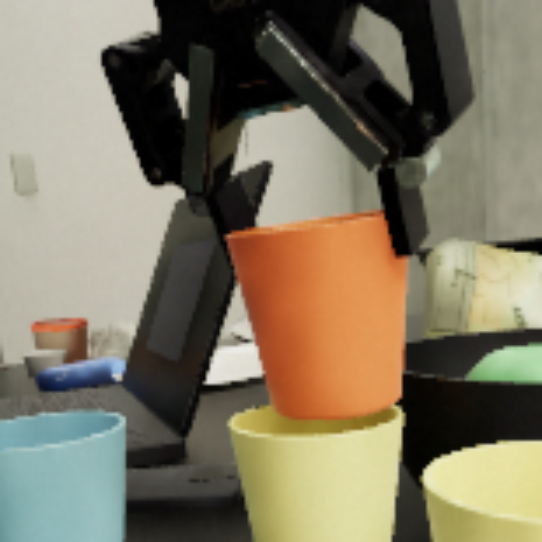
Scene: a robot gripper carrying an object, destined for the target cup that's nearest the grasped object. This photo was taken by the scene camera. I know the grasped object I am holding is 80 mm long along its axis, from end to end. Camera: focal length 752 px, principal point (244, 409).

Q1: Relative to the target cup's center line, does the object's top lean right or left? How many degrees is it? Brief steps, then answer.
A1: Lower end at (336, 402)
50 mm back along its center line: (324, 292)
If it were straight, that would be at (330, 291)
The difference has a component of 6.6 px left
At about 2.31 px/mm, that's 6.6 / 2.31 = 2.9 mm
Its top leans asin(2.9 / 50) = 3° that way, so its lower end points right
=> 3° left
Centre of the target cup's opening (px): (314, 415)
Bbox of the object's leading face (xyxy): [274, 385, 401, 422]
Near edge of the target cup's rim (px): (314, 435)
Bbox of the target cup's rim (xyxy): [234, 399, 397, 436]
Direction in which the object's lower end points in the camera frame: [0.14, 0.95, 0.26]
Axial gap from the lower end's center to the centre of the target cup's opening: 4.3 mm
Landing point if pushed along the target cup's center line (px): (337, 412)
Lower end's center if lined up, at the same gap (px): (314, 406)
